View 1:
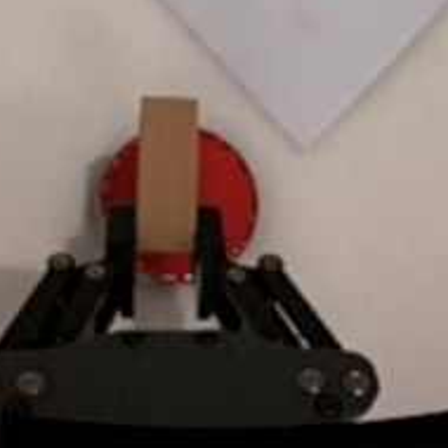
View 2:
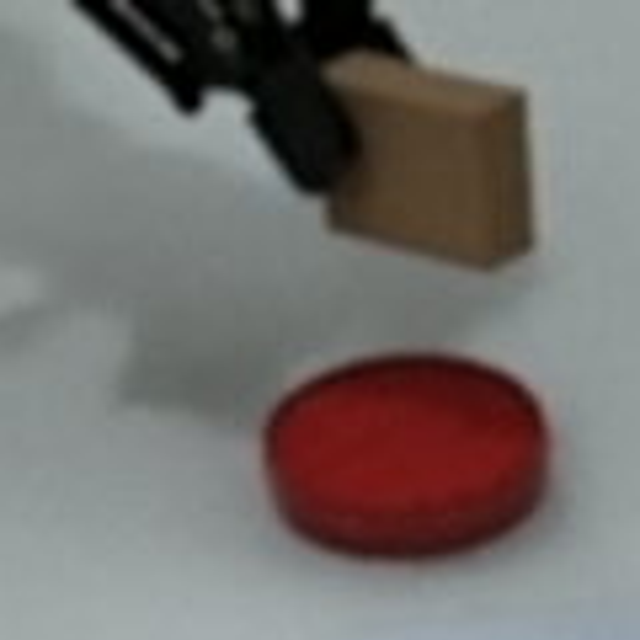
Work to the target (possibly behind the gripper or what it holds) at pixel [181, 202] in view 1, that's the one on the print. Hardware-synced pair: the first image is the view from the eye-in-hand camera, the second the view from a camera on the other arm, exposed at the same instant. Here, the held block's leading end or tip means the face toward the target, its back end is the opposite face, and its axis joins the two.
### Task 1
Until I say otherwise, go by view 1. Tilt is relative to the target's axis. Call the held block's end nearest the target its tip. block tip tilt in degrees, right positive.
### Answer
5
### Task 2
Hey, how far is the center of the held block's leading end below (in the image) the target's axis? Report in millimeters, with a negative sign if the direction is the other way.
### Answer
-2.9
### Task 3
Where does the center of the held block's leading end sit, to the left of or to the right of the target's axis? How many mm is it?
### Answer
12.4 mm left
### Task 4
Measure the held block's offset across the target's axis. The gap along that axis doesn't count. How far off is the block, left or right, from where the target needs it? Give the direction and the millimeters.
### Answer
12.4 mm left
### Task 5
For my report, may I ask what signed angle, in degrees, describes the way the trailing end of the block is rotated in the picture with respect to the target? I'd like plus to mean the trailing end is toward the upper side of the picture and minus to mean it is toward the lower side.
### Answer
-4°
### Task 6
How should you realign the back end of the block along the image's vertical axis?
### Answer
Tilt it up
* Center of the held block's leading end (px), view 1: (163, 181)
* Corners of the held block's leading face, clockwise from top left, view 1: (140, 114), (190, 116), (186, 249), (135, 248)
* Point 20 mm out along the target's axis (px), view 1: (190, 196)
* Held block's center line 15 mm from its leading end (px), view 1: (165, 177)
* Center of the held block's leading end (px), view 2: (430, 239)
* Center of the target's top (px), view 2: (404, 429)
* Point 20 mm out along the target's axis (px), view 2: (393, 340)
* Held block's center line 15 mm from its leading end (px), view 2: (423, 161)
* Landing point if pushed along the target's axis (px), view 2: (448, 407)
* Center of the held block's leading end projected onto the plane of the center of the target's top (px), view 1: (150, 194)
